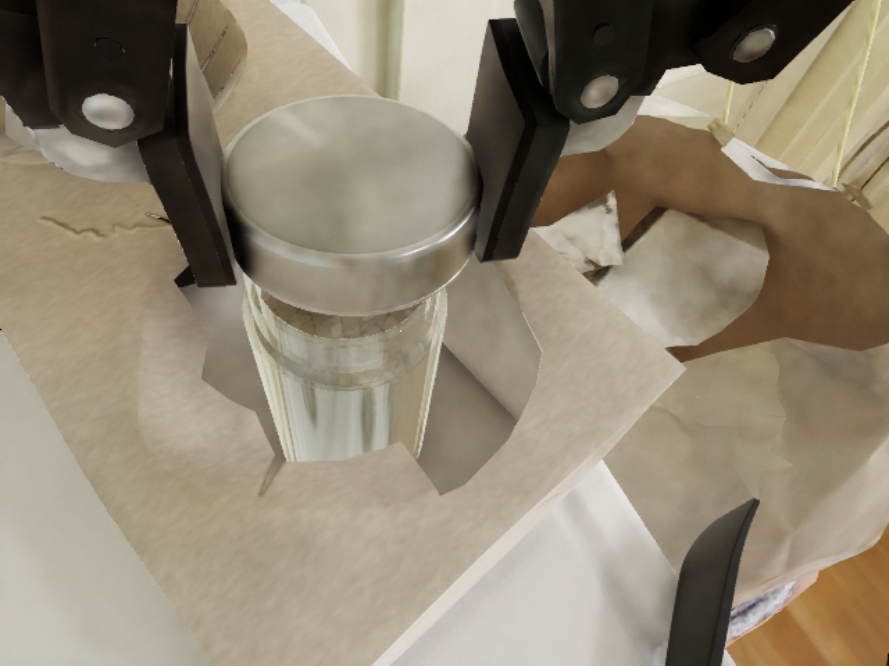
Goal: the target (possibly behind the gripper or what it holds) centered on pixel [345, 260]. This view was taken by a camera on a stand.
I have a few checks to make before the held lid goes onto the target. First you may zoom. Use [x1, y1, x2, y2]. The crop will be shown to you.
[80, 0, 500, 420]
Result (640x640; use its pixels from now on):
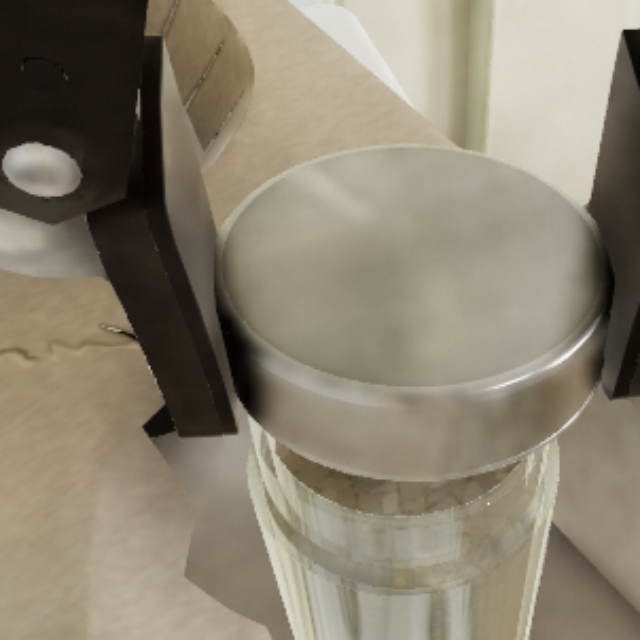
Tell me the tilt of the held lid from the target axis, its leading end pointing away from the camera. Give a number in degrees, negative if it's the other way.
-7
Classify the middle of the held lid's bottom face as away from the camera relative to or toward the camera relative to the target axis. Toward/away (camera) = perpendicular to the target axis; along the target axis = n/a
away
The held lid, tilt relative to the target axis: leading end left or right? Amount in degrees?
0 degrees
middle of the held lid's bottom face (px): (418, 340)
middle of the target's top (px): (403, 396)
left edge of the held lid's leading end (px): (226, 344)
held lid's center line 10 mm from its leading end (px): (416, 274)
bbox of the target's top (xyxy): [248, 283, 554, 527]
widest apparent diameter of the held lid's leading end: 377 px
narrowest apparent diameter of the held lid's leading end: 257 px
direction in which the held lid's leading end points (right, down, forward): [-0.08, 0.61, 0.78]
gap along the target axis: 10.2 mm
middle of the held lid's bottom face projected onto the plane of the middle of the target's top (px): (420, 391)
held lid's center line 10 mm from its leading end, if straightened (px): (417, 282)
